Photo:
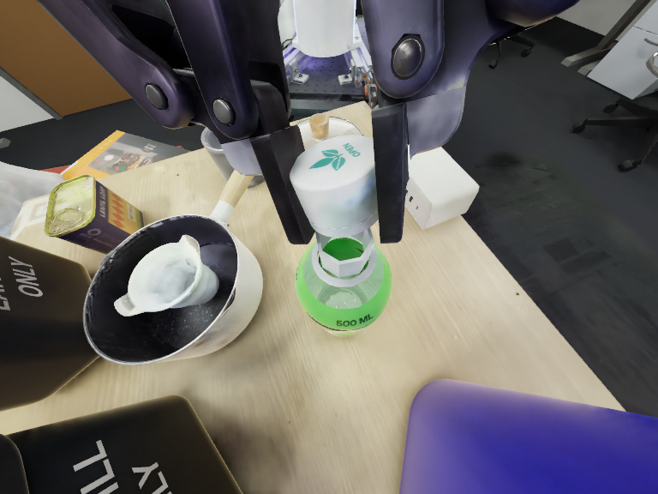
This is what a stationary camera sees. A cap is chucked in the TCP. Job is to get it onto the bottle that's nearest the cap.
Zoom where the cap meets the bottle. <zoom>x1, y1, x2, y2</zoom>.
<zoom>250, 100, 440, 290</zoom>
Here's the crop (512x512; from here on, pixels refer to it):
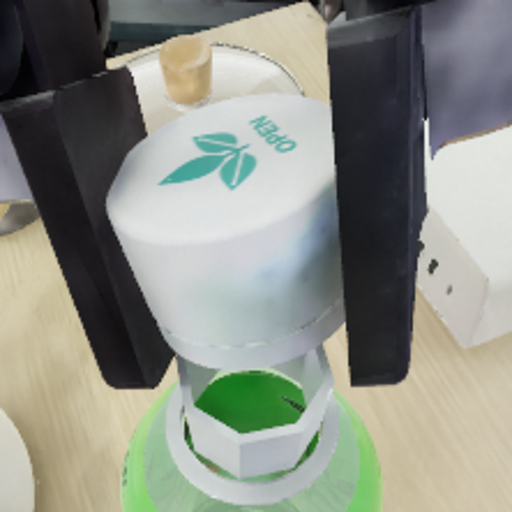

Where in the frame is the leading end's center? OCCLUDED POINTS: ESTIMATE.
[256, 292]

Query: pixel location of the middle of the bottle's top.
[253, 369]

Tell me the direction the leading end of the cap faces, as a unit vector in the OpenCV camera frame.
[0.26, 0.60, 0.76]

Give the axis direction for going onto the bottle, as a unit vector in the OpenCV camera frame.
[0.06, 0.43, 0.90]

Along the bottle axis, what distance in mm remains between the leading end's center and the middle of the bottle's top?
8.3 mm

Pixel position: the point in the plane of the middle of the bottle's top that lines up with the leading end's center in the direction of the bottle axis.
[255, 324]

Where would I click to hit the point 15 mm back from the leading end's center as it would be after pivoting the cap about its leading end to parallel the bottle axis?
[258, 215]

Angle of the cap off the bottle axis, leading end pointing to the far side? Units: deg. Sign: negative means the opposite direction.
-11.7

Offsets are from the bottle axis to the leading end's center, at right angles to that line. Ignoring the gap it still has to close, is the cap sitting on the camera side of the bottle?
No

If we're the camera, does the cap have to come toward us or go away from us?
toward us
